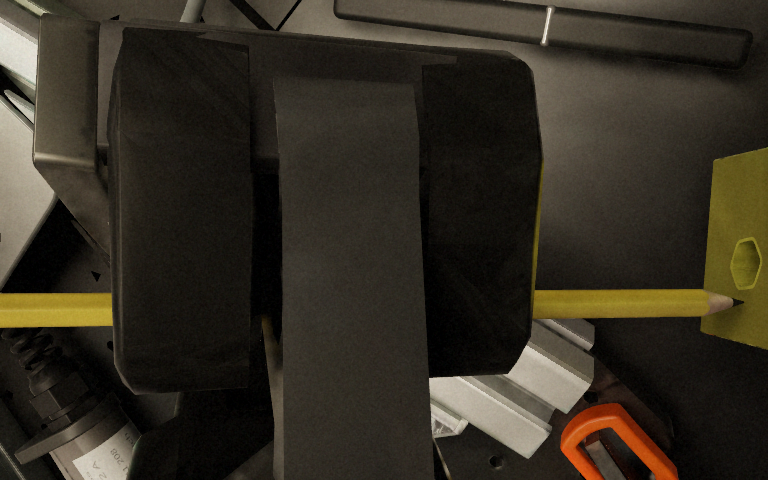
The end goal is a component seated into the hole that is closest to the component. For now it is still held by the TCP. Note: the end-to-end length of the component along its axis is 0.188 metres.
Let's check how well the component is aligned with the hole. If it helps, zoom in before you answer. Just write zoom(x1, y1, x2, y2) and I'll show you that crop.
zoom(538, 210, 768, 440)
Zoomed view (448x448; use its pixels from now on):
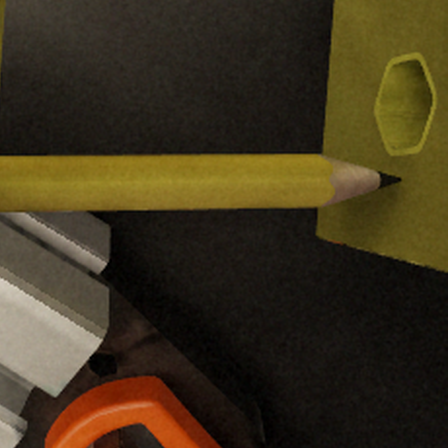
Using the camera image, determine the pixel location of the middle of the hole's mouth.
[404, 104]
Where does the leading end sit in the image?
[400, 179]
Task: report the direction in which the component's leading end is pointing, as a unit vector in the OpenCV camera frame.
[0.98, 0.01, 0.21]
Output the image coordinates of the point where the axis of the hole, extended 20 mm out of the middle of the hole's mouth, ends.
[251, 92]
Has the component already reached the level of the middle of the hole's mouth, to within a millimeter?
Yes
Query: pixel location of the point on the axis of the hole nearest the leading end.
[402, 104]
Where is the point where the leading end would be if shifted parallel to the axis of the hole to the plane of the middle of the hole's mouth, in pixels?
[402, 179]
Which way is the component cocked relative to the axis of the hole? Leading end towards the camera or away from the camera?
Away
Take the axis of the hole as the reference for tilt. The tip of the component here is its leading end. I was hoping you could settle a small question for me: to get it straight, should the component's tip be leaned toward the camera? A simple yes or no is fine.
Yes
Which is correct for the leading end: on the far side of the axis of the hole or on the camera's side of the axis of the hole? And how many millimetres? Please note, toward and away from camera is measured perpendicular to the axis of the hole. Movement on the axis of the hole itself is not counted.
1 mm to the camera's side
